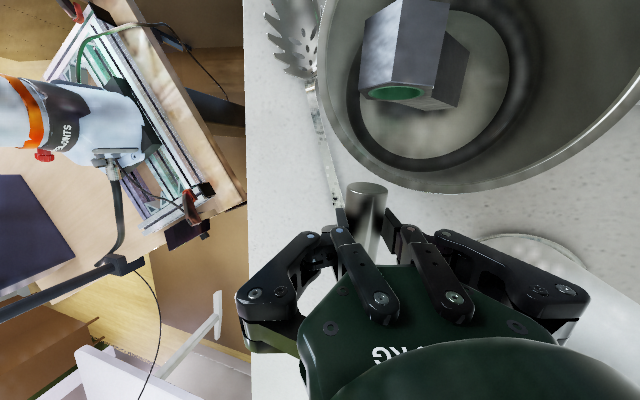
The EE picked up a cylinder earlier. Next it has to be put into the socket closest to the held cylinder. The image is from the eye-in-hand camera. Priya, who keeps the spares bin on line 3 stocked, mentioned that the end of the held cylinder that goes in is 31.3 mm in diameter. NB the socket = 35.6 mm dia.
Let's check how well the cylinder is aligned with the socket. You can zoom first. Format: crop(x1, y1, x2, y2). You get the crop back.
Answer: crop(210, 0, 480, 270)
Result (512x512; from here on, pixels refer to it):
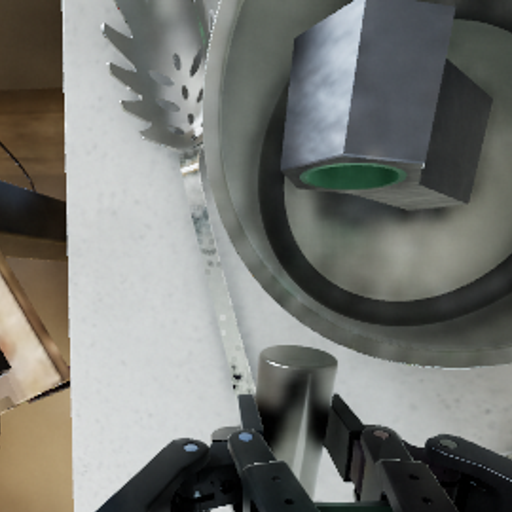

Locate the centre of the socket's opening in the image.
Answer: [350, 178]

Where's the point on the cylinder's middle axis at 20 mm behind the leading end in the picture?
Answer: [292, 400]

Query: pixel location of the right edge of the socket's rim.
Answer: [398, 178]

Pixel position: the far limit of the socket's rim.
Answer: [348, 188]

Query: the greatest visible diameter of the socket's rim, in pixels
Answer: 94

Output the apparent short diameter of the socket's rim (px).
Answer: 24

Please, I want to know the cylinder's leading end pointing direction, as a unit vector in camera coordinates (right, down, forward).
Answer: [0.04, -0.93, -0.37]

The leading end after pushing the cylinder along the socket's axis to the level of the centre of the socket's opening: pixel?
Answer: [324, 160]

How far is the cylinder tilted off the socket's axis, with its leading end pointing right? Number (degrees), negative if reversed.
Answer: 0.4

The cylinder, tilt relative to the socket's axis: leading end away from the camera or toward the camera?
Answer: Toward

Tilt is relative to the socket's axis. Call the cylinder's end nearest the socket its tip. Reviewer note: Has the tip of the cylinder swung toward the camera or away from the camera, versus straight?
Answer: The tip has swung 6.7° toward the camera.

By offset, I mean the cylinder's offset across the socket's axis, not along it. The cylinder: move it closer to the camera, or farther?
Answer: Farther
